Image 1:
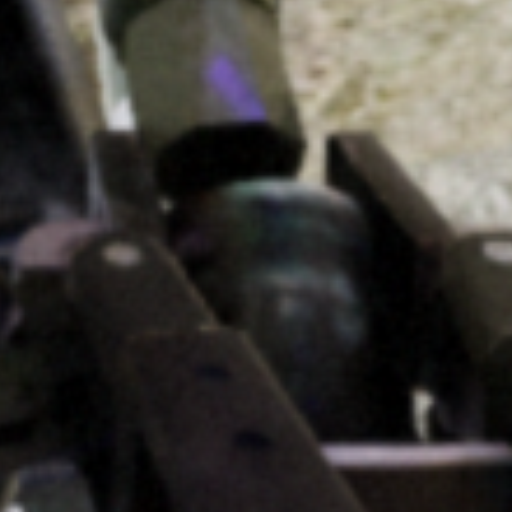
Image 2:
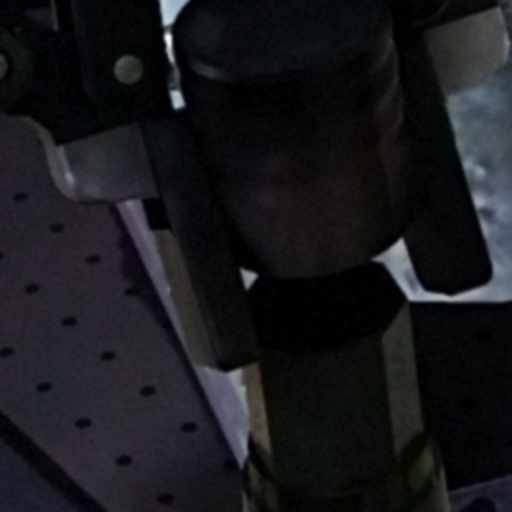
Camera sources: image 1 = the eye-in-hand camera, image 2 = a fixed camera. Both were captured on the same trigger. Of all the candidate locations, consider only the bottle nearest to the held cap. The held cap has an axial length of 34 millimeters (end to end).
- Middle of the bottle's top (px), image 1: (222, 169)
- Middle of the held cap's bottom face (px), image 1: (253, 239)
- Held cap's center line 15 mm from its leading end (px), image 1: (272, 341)
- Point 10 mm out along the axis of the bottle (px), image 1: (235, 227)
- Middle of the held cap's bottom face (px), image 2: (312, 212)
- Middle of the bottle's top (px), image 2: (320, 304)
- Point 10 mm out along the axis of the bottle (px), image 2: (313, 249)
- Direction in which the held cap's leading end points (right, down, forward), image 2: [0.14, 0.78, 0.61]
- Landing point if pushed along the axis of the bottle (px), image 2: (321, 289)
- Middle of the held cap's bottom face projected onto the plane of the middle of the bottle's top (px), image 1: (235, 156)

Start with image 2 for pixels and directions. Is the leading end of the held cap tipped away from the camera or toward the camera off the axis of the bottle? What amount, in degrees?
0°

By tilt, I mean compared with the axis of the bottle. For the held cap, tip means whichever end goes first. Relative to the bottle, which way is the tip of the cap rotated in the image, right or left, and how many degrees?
Right, 2 degrees

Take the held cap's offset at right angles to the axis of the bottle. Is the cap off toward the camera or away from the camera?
away from the camera

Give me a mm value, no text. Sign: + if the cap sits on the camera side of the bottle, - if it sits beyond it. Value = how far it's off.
-3.5

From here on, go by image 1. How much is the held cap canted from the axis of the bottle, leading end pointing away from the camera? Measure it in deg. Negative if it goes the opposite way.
1

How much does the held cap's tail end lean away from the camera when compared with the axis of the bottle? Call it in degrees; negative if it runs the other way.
-1

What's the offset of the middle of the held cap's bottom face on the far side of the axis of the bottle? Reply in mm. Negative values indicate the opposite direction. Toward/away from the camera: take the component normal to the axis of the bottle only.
-2.8

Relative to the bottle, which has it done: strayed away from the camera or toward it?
toward
